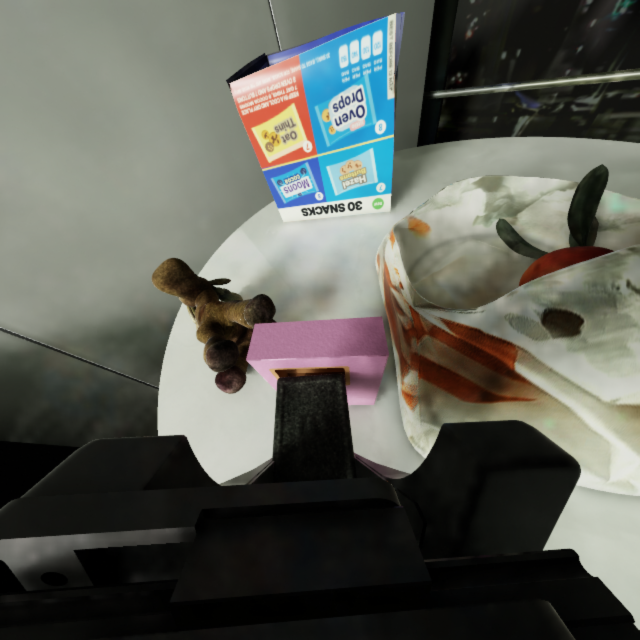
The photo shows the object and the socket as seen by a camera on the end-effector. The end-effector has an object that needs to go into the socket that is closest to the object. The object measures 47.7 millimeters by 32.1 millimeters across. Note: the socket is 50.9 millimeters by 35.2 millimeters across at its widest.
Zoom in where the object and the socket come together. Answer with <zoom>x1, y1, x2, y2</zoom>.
<zoom>220, 310, 410, 500</zoom>
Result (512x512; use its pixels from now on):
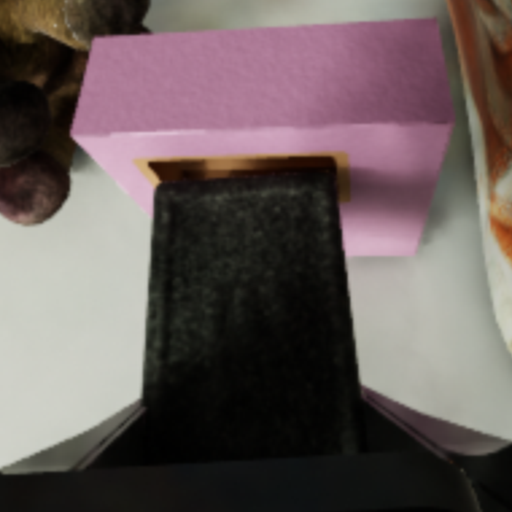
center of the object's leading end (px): (248, 193)
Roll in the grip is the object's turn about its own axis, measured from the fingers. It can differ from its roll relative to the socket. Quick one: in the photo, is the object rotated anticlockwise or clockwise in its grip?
It's rotated anticlockwise in its grip.
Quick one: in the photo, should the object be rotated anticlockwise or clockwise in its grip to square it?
It should be rotated clockwise in its grip.
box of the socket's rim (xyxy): [144, 155, 339, 204]
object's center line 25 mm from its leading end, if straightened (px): (244, 288)
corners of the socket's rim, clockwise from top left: (144, 161), (335, 155), (339, 200), (178, 204)
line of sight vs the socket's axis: 70°
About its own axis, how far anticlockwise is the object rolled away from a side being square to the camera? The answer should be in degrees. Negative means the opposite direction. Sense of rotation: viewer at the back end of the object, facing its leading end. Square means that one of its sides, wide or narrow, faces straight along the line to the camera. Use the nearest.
4
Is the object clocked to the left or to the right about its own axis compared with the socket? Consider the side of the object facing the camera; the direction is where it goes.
right
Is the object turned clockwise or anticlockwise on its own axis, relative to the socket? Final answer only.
clockwise
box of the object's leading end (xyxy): [153, 167, 334, 214]
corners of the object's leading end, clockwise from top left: (153, 179), (334, 167), (329, 204), (175, 214)
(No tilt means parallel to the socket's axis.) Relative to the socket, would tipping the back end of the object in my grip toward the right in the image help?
No
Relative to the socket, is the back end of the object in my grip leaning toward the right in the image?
Yes
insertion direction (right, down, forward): [0.02, -0.81, 0.58]
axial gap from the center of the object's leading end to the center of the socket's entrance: 0.0033 m
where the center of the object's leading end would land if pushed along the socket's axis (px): (249, 181)
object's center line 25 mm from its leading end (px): (251, 288)
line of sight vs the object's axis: 72°
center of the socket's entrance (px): (248, 182)
